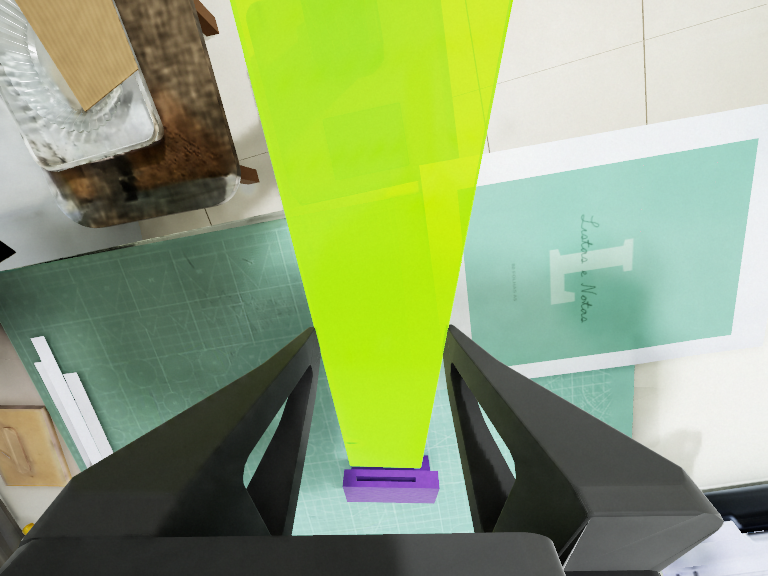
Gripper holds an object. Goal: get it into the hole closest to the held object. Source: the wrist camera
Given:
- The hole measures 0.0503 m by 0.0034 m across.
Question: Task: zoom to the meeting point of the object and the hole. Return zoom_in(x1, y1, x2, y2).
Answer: zoom_in(240, 250, 530, 540)
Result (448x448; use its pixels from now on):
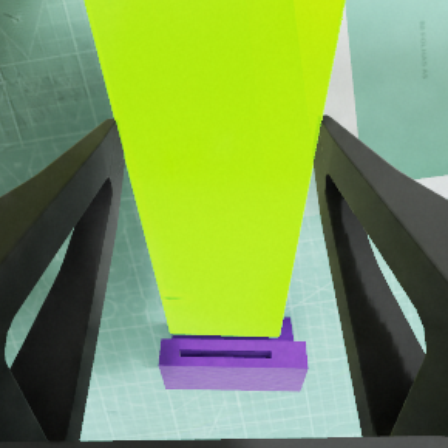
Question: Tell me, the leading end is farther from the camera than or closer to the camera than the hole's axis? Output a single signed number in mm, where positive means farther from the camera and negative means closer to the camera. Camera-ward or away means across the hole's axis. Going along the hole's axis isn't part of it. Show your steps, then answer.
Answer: Leading end at (224, 332), hole at (225, 353)
Gap along the axis ≈ 54.5 mm
Pushed straight in, it lands at (225, 369)
Its miss has a component of 15.9 px closer to the camera
Scale that way ≈ 2.14 px/mm
Offset = 15.9 / 2.14 = 7.4 mm
Answer: -7.4
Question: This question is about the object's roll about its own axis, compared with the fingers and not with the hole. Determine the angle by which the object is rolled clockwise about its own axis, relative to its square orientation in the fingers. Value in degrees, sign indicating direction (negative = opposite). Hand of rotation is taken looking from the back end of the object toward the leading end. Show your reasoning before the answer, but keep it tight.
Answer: Across its leading end, its midline runs from (171, 330) to (278, 334)
Square in the fingers, that would run from (170, 333) to (278, 331)
So it's rolled about 2° clockwise
Answer: 2
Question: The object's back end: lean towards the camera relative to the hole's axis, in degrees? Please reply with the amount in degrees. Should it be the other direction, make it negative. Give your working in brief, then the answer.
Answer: If it were straight, the object would be seen about 18° from end-on
It's seen about 18° from end-on
Its back end leans 18 - 18 = 0°
Answer: 0
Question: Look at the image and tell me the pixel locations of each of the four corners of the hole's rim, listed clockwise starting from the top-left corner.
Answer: (179, 349), (271, 351), (271, 358), (178, 356)
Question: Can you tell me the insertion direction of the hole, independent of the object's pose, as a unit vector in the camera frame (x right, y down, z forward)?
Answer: [0.01, 0.75, 0.66]
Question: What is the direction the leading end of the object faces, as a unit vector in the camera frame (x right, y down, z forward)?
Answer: [0.01, 0.74, 0.67]
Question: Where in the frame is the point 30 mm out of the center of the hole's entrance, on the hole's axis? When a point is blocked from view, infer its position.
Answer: (224, 333)
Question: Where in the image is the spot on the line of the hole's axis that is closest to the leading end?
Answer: (224, 314)
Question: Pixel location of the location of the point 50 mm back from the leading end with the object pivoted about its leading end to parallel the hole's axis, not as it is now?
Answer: (223, 284)
